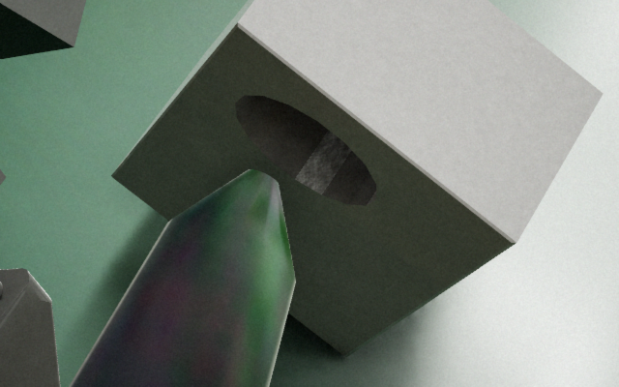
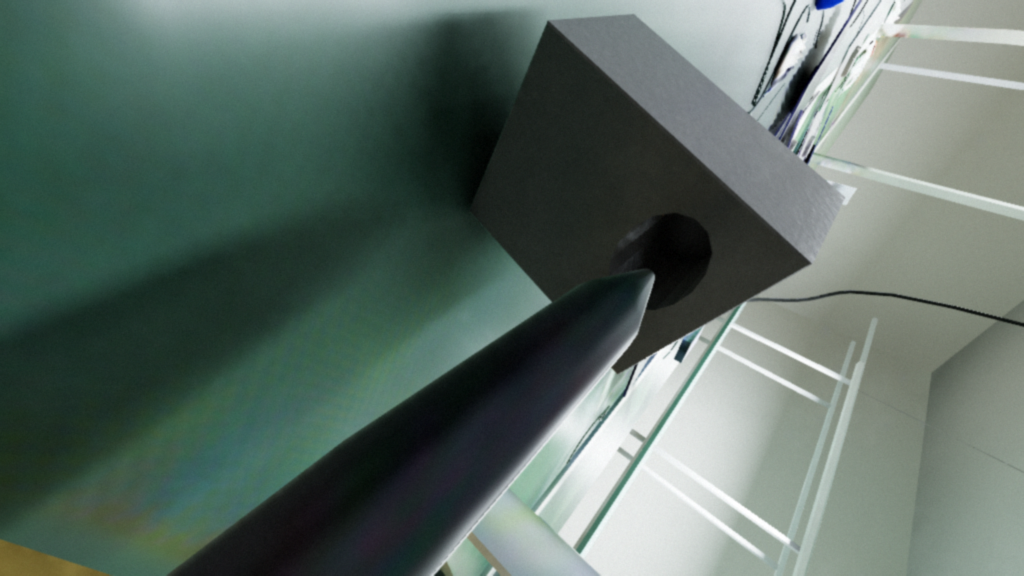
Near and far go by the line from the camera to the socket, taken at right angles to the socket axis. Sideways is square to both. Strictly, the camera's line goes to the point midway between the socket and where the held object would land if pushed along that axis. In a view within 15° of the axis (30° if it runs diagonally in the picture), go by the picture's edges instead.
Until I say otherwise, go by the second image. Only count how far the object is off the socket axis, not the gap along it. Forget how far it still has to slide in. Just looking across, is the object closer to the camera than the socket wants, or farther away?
closer

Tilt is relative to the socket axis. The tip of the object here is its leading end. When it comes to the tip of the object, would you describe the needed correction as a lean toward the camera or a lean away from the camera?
Away

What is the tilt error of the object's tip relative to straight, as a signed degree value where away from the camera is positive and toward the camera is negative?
-11°

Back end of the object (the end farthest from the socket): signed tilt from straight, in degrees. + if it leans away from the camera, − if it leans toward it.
11°
